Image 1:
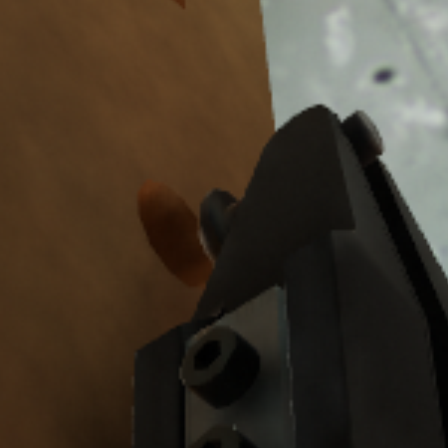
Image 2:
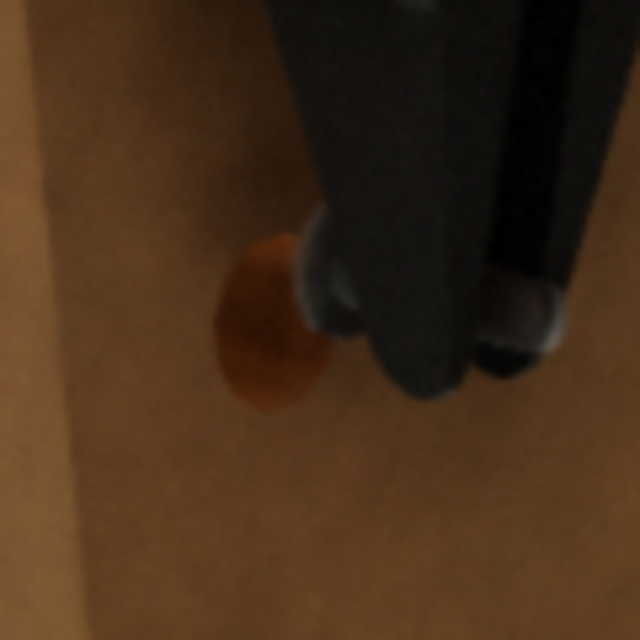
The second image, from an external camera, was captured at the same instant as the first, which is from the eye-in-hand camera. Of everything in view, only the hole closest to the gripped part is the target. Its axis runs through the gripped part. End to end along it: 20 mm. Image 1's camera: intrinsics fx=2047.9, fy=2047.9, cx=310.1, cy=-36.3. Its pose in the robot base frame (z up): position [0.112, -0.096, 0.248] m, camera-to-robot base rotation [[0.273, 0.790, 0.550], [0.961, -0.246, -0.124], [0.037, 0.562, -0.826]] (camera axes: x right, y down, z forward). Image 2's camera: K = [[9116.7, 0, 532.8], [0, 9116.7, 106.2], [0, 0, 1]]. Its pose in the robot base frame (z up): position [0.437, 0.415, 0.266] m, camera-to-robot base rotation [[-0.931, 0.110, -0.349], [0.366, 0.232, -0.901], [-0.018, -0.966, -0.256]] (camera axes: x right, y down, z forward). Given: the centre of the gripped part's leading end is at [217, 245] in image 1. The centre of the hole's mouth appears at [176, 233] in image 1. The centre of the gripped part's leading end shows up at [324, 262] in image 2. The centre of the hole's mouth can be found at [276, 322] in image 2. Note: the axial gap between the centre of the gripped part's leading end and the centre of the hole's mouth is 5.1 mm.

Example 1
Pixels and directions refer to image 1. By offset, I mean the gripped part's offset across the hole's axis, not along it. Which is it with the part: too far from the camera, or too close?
Too close to the camera, 4 mm.
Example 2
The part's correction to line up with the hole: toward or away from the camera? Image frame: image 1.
Away
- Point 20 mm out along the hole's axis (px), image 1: [333, 130]
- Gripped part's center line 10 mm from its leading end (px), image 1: [297, 193]
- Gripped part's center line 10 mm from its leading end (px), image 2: [428, 289]
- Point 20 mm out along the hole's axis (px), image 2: [485, 379]
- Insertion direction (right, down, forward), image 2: [-0.70, -0.17, 0.69]
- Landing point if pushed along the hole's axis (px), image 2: [271, 248]
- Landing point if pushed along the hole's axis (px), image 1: [177, 271]
